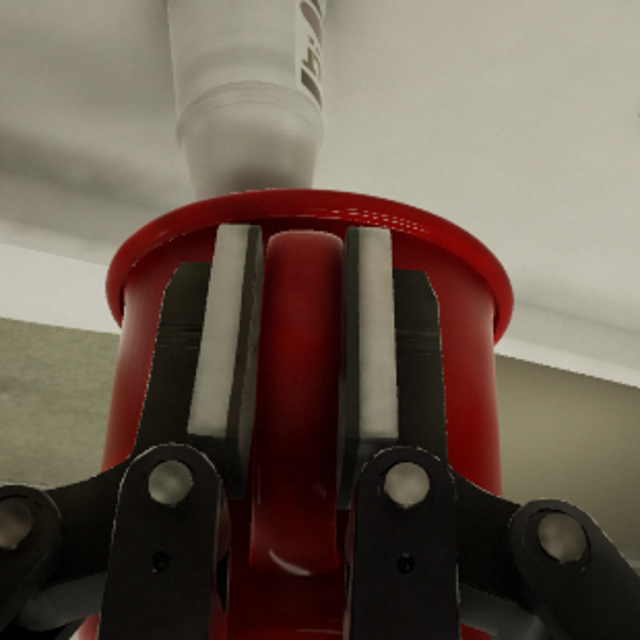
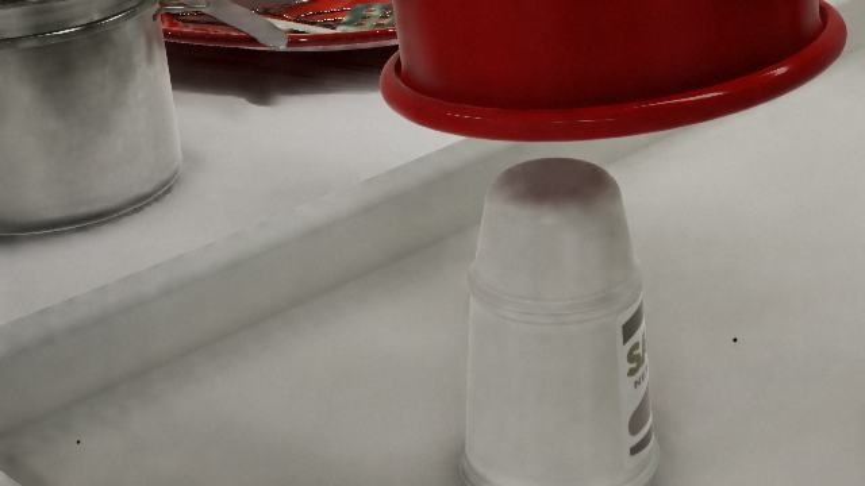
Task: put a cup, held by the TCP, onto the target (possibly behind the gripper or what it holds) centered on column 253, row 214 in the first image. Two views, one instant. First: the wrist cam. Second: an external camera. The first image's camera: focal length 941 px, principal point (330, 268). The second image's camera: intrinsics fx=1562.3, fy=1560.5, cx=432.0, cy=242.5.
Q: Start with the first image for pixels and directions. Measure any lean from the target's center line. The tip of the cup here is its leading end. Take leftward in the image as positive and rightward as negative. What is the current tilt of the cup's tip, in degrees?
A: -5°
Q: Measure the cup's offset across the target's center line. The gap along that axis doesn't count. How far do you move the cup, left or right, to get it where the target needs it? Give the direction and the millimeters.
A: 12.3 mm left
